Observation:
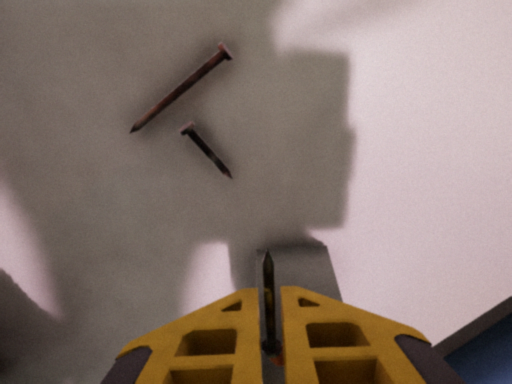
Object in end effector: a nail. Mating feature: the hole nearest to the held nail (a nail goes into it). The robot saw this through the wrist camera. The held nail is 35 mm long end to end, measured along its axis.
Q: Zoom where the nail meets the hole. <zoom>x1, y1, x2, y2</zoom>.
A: <zoom>200, 214, 370, 384</zoom>
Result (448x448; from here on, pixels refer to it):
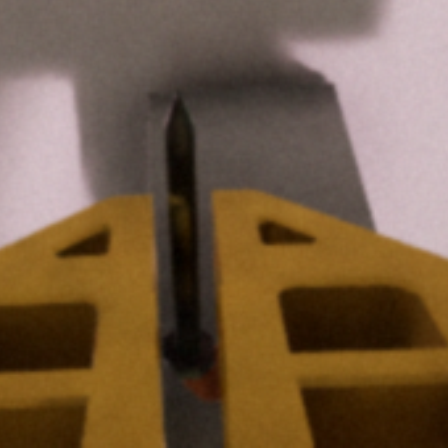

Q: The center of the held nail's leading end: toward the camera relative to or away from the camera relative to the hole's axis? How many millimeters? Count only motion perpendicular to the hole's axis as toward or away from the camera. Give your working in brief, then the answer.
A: Leading end at (188, 356), hole at (214, 372)
Gap along the axis ≈ 5.6 mm
Pushed straight in, it lands at (191, 389)
Its miss has a component of 15.4 px toward the camera
Scale that way ≈ 8.15 px/mm
Offset = 15.4 / 8.15 = 1.9 mm
Final answer: 1.9 mm toward

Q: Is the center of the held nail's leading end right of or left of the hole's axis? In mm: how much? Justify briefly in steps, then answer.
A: Leading end at (188, 356), hole at (214, 372)
Gap along the axis ≈ 5.6 mm
Pushed straight in, it lands at (191, 389)
Its miss has a component of 24.1 px left
Scale that way ≈ 8.9 px/mm
Offset = 24.1 / 8.9 = 2.7 mm
Final answer: 2.7 mm left

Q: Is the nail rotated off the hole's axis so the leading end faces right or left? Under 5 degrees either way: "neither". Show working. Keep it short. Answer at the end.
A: Leading end at (188, 356)
30 mm back along its center line: (179, 133)
If it were straight, that would be at (173, 148)
The difference has a component of 7.1 px right
At about 10.73 px/mm, that's 7.1 / 10.73 = 0.7 mm
Its rear end leans asin(0.7 / 30) = 1° that way, so its leading end points left
Final answer: neither

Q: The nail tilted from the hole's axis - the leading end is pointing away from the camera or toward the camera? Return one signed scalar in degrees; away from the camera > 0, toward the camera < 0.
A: -4

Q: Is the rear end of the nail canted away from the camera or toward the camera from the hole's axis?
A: Away
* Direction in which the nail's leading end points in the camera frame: [0.05, 0.90, 0.44]
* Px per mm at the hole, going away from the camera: 8.0
